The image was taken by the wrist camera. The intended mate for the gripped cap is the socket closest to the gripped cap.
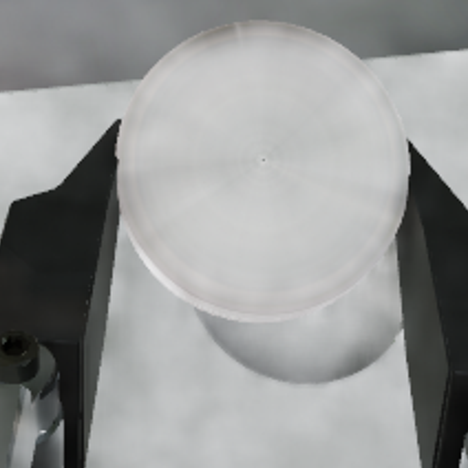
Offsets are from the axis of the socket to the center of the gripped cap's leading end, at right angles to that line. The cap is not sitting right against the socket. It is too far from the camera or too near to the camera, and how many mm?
Too near to the camera, by 6 mm.
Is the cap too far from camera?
No
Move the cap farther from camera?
Yes
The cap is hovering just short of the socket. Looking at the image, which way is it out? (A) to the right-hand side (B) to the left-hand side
B
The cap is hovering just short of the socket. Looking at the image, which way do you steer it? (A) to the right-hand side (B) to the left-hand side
A
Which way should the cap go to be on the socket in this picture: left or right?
right
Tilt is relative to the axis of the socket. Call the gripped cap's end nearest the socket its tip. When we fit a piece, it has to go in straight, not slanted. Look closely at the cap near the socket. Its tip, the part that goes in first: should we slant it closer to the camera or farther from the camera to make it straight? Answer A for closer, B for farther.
A
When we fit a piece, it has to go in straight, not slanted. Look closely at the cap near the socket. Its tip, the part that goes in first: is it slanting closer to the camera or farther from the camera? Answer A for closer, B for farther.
B
